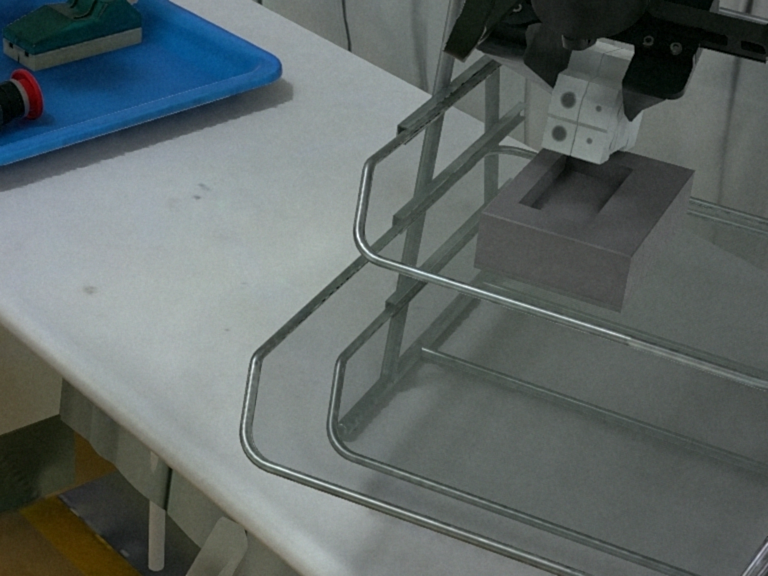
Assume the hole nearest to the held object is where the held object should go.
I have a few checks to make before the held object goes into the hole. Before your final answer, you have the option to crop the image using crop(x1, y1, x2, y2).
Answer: crop(410, 0, 720, 310)
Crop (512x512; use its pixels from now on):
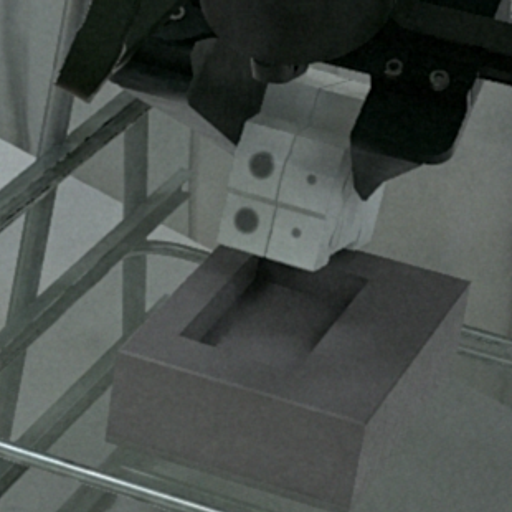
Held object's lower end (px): (295, 242)
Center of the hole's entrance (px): (276, 306)
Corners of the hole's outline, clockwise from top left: (260, 245), (372, 276), (294, 373), (175, 338)
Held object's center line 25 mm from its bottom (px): (313, 165)
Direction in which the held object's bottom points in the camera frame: [-0.18, 0.93, 0.32]
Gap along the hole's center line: 10.8 mm
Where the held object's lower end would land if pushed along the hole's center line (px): (290, 273)

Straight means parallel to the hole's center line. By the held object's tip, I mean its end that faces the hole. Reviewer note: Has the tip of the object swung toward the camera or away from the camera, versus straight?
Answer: The tip has swung 13° toward the camera.

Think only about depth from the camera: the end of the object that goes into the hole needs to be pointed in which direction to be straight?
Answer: Away from the camera

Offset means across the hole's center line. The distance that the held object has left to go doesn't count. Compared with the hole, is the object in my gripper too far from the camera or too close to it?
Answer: It's too far from the camera.

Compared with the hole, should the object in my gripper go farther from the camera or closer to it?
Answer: It should go closer to the camera.

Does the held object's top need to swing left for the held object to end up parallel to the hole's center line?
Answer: Yes

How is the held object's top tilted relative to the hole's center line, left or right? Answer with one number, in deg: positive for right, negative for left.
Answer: 3

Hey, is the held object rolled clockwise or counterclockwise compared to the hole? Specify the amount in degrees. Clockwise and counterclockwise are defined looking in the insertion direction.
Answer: 0 degrees

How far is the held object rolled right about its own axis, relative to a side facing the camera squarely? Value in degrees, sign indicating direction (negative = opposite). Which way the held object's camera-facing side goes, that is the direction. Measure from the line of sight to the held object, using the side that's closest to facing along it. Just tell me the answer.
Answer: -14
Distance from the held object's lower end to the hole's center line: 24.6 mm
